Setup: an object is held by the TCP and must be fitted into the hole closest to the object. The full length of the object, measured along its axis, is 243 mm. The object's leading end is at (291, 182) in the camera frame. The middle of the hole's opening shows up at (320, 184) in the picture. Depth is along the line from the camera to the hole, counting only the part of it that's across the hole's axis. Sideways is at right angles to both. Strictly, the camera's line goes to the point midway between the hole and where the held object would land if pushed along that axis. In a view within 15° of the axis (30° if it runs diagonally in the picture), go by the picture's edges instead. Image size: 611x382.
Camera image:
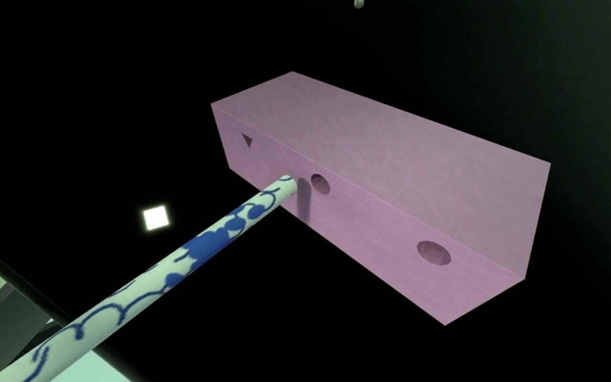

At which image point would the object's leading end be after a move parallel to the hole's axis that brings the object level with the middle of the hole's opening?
(304, 173)
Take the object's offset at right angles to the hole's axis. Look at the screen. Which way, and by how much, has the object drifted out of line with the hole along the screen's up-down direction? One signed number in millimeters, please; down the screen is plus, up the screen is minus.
-7 mm
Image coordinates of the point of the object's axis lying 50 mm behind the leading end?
(146, 289)
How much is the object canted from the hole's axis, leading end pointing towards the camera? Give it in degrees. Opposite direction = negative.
1
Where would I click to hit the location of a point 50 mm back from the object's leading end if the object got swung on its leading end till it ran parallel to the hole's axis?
(147, 292)
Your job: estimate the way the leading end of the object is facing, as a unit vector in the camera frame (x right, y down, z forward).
[0.68, -0.53, 0.51]
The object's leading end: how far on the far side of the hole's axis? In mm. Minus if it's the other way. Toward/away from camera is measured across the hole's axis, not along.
3
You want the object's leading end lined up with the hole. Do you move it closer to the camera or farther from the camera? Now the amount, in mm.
closer, 3 mm
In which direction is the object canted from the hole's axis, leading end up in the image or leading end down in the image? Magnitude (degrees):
down, 1°
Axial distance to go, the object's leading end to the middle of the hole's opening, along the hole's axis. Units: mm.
7 mm
